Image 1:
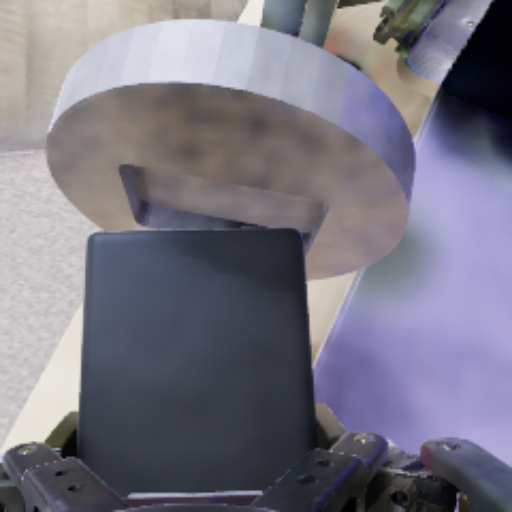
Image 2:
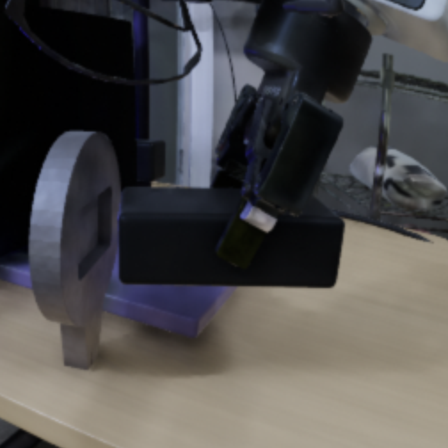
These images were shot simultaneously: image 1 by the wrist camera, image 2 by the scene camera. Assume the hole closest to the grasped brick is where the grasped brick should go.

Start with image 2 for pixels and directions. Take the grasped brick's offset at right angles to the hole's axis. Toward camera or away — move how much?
7 mm away from the camera.
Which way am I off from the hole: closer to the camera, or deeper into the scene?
Closer to the camera.
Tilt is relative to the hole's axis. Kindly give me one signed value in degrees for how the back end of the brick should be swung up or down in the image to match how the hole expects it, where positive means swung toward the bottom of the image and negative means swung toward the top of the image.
+6°
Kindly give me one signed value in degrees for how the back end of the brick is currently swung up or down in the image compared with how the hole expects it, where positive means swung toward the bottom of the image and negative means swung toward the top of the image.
-6°
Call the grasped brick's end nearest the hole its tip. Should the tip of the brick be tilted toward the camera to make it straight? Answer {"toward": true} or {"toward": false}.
{"toward": false}
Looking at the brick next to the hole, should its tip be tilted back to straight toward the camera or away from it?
Its tip should be tilted back away from the camera.
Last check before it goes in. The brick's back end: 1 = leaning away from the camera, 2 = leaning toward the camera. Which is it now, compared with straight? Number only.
1
